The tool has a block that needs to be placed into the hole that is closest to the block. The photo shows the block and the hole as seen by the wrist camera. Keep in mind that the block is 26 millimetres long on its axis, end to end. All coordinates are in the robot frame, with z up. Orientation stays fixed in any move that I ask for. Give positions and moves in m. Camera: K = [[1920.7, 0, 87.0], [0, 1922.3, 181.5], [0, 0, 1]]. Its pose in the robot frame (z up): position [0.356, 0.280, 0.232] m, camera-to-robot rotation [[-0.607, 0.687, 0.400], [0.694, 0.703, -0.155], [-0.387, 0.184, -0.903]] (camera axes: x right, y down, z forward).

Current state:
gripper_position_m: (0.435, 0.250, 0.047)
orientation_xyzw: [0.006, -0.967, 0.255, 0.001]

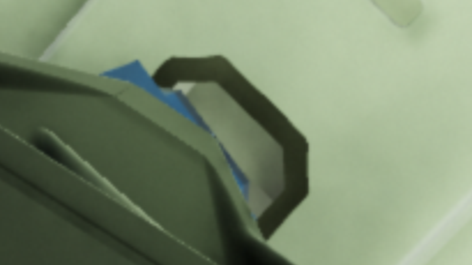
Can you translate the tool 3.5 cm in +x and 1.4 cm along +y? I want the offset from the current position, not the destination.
(0.035, 0.014, 0.000)

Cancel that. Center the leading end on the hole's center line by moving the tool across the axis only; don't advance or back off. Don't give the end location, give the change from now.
(0.002, 0.000, 0.000)
